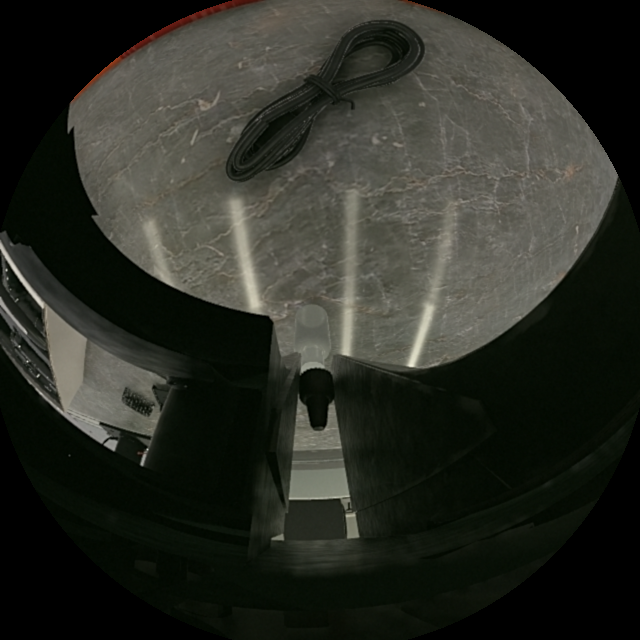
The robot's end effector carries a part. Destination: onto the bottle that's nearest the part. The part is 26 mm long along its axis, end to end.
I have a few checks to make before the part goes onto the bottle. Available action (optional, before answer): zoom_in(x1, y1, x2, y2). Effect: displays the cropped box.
zoom_in(250, 330, 370, 450)
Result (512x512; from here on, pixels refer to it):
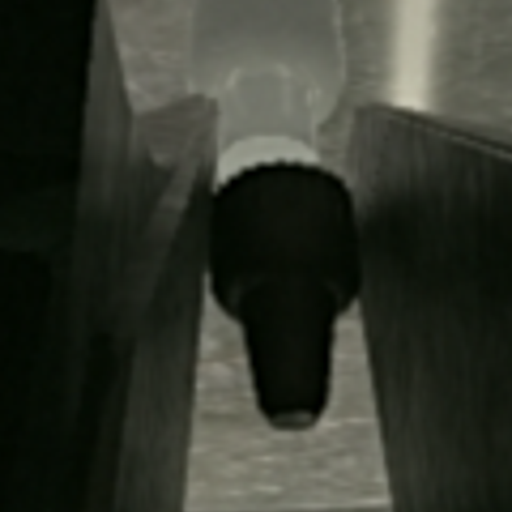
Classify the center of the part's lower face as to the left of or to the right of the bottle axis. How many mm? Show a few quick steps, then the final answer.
Leading end at (281, 204), bottle at (268, 168)
Gap along the axis ≈ 8.7 mm
Pushed straight on, it lands at (279, 143)
Its miss has a component of 11.7 px to the right
Scale that way ≈ 8.81 px/mm
Offset = 11.7 / 8.81 = 1.3 mm
Answer: Right, 1.3 mm
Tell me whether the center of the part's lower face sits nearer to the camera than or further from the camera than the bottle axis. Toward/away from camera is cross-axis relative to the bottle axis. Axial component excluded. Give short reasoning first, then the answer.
Leading end at (281, 204), bottle at (268, 168)
Gap along the axis ≈ 8.7 mm
Pushed straight on, it lands at (279, 143)
Its miss has a component of 25.2 px nearer to the camera
Scale that way ≈ 5.67 px/mm
Offset = 25.2 / 5.67 = 4.4 mm
Answer: Nearer
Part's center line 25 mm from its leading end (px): (293, 418)
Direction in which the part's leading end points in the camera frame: [-0.05, -0.62, 0.78]
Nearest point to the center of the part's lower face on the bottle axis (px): (270, 229)
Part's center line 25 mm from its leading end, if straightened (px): (290, 417)
